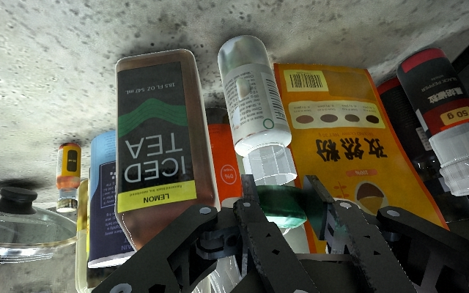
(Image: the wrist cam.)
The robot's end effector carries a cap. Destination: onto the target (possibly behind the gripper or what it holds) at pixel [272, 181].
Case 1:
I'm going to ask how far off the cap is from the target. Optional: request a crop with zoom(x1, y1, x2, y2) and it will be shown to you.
zoom(230, 140, 330, 240)
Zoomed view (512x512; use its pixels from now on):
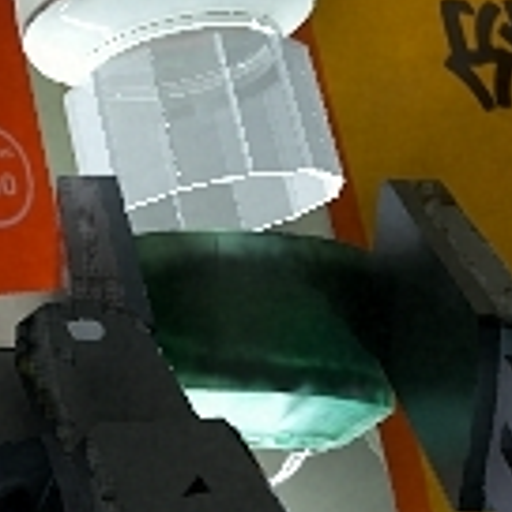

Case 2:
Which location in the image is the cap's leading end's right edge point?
(383, 259)

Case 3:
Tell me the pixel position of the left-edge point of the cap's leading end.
(77, 257)

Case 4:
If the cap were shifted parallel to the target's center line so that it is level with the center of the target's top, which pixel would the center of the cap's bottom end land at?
(217, 217)

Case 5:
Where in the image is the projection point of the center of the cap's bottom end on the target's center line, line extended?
(225, 254)

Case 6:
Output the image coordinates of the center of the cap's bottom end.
(227, 258)

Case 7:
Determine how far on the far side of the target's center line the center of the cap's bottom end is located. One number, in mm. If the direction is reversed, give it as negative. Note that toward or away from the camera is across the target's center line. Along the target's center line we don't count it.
2.7

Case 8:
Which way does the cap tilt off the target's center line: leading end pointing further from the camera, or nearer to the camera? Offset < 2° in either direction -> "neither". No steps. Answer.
neither

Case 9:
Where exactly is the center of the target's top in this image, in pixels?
(215, 212)

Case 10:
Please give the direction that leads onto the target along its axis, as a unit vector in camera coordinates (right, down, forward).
[-0.18, -0.91, 0.37]

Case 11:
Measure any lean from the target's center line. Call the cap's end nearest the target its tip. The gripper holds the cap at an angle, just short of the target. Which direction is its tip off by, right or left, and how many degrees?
Right, 13 degrees
